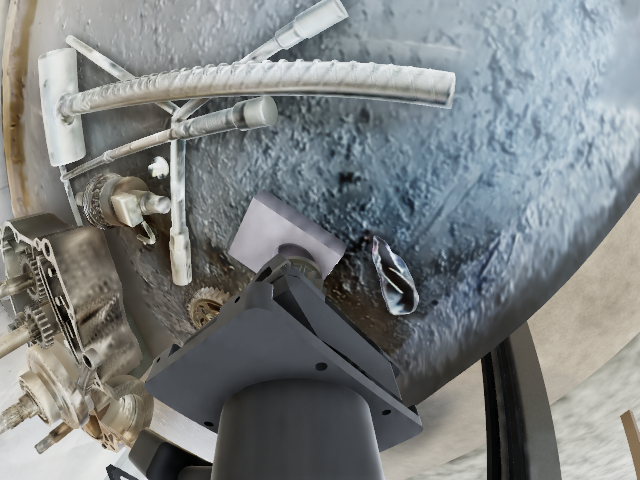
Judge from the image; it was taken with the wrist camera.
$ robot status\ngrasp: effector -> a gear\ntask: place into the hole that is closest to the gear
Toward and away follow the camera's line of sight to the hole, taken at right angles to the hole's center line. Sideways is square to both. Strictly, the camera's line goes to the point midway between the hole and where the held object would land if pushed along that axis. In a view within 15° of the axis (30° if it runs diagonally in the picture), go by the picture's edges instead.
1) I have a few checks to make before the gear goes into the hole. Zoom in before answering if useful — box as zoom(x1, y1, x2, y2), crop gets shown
zoom(240, 200, 370, 330)
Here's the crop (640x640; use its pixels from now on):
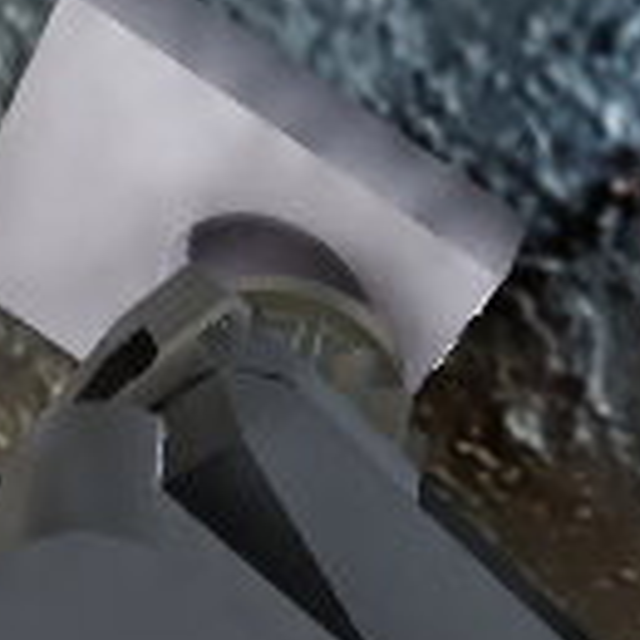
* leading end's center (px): [290, 364]
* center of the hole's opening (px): [263, 315]
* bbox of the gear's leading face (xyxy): [177, 274, 405, 447]
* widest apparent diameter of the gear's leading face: 234 px
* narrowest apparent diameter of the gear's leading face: 165 px
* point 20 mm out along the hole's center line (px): [205, 398]
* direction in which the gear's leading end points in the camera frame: [0.17, -0.59, 0.79]
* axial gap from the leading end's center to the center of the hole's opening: 7.9 mm
